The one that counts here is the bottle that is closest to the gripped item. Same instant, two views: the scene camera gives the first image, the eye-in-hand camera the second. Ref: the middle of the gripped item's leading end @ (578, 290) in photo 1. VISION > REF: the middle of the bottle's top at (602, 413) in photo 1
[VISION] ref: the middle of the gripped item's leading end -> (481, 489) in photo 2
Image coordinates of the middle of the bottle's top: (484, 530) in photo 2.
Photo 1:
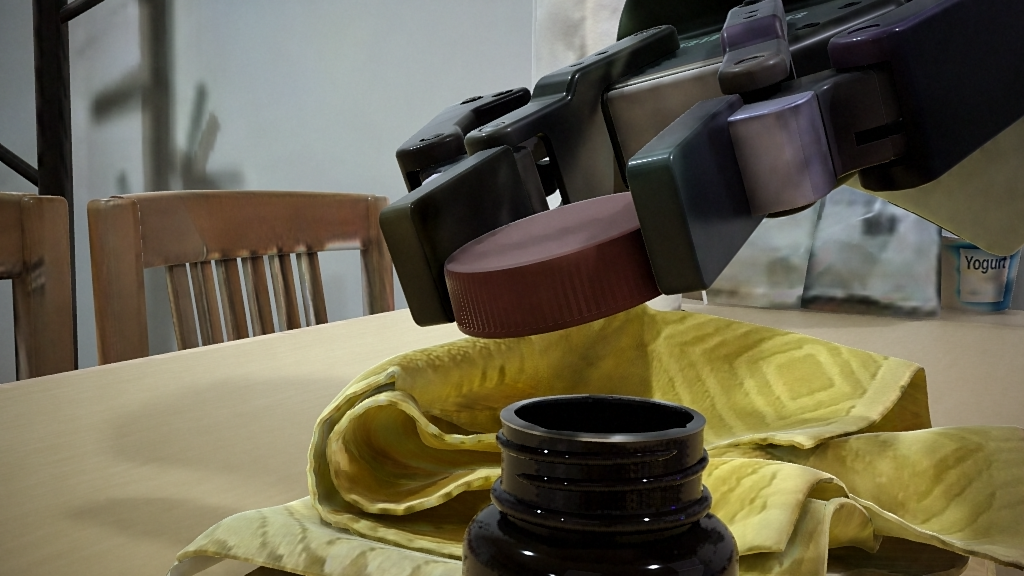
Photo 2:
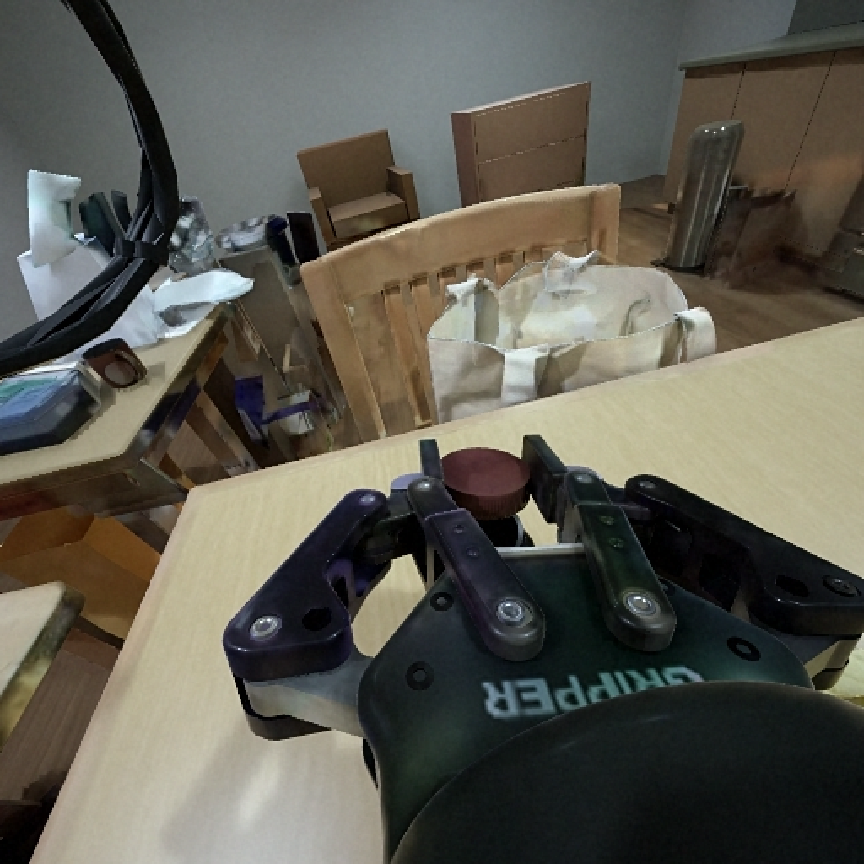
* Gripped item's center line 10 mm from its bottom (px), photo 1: (562, 232)
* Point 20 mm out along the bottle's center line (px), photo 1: (605, 297)
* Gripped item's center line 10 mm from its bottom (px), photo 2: (482, 470)
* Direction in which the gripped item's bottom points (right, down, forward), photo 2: [0.01, 0.90, 0.43]
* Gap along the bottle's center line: 22 mm
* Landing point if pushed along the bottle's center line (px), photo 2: (486, 518)
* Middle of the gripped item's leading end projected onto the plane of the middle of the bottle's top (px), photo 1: (576, 418)
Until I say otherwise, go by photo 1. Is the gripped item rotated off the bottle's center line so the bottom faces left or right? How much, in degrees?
Right, 17 deg
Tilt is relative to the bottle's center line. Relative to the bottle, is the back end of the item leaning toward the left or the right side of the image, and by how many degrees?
Toward the left side, 17 degrees
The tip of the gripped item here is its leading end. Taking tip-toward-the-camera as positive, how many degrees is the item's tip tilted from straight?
-9 degrees
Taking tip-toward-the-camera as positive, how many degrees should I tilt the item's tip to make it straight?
9 degrees
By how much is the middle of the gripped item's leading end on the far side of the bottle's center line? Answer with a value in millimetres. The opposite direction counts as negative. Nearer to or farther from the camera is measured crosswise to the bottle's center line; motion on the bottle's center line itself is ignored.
-5
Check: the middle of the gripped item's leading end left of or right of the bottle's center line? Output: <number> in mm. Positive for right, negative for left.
-4
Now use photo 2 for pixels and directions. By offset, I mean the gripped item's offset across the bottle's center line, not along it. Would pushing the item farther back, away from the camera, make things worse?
Yes
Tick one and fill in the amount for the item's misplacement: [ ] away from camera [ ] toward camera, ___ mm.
Away from camera, 6 mm
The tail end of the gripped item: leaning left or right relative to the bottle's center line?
Right
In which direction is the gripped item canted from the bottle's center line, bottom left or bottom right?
Left
